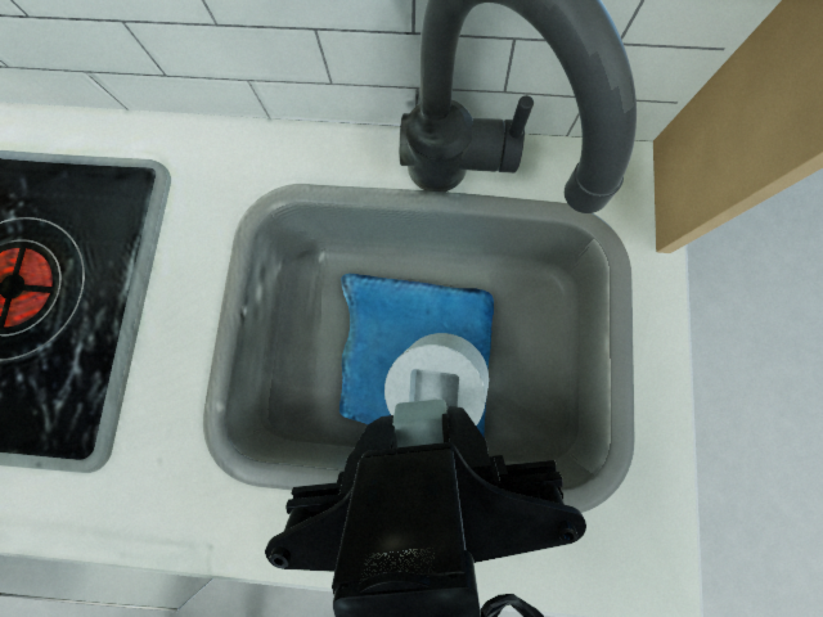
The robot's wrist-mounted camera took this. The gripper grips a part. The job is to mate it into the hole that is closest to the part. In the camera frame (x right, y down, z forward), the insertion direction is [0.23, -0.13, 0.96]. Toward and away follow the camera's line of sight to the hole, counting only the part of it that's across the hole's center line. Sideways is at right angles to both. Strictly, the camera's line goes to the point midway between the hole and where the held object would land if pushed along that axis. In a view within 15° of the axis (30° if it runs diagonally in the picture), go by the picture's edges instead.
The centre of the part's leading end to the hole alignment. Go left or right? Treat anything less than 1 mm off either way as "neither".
Left
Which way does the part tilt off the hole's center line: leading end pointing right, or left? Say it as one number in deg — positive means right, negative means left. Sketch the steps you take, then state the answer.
Leading end at [422, 423]
20 mm back along its center line: [422, 443]
If it were straight, that would be at [413, 440]
The difference has a component of 9.0 px right
At about 2.29 px/mm, that's 9.0 / 2.29 = 3.9 mm
Its tail end leans asin(3.9 / 20) = 11° that way, so its leading end points left
So: -11
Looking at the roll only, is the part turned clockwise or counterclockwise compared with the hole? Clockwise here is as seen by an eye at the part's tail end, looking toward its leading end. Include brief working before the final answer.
Across its leading end, its midline runs from [398, 425] to [447, 420]
Matched to the hole, that would run from [398, 421] to [447, 424]
So it's rolled about 10° counterclockwise
So: Counterclockwise
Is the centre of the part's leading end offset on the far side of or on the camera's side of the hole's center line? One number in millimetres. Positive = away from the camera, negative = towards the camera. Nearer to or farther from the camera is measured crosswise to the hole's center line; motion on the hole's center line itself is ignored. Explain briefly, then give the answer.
Leading end at [422, 423], hole at [433, 395]
Gap along the axis ≈ 30.3 mm
Pushed straight in, it lands at [434, 401]
Its miss has a component of 5.4 px away from the camera
Scale that way ≈ 1.68 px/mm
Offset = 5.4 / 1.68 = 3.2 mm
So: 3.2
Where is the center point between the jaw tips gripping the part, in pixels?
[422, 429]
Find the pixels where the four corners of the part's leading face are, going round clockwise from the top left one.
[395, 402], [445, 397], [450, 443], [401, 448]
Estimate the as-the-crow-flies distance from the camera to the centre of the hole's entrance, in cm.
23.8 cm
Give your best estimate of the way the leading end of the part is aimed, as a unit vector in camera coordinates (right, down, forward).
[0.04, -0.18, 0.98]
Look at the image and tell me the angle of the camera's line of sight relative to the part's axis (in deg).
26
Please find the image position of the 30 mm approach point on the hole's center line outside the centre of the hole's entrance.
[422, 415]
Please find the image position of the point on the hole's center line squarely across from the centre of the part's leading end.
[422, 415]
